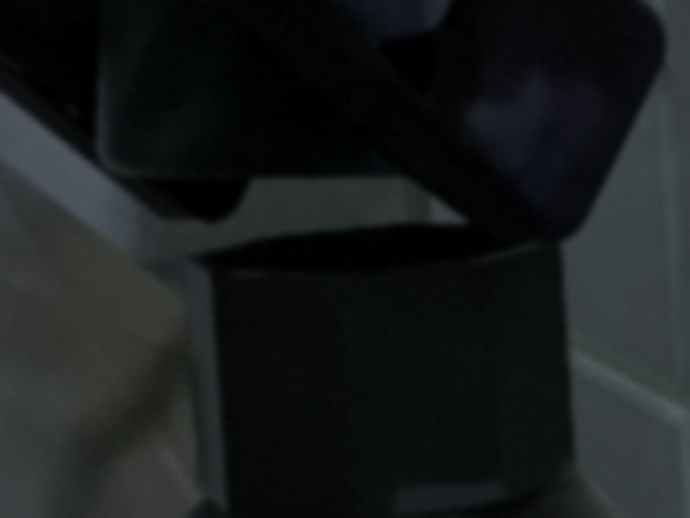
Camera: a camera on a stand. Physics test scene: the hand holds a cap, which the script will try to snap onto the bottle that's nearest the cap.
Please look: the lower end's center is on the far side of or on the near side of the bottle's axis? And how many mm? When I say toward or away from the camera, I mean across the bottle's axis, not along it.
Can't tell exactly from this view: somewhere between 8.0 mm to the near side and 2.0 mm to the far side. I'd look again from closer, or from another side.
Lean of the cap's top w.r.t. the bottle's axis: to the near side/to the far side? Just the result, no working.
Far side
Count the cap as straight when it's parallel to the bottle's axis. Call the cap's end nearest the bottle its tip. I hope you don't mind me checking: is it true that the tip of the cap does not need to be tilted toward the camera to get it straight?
Yes
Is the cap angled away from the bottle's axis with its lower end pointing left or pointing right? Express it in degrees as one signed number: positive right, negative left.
-4.9
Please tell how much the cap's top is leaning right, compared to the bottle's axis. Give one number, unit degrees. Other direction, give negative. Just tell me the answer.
4.9
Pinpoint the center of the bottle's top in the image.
(368,247)
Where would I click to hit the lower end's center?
(321,177)
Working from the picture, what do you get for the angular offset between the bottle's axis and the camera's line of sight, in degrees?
82.9
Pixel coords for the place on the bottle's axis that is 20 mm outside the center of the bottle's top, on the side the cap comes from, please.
(351,5)
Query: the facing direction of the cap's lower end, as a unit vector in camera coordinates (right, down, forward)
[-0.02, 1.00, -0.01]
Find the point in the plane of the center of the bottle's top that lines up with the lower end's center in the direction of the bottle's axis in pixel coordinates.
(326,256)
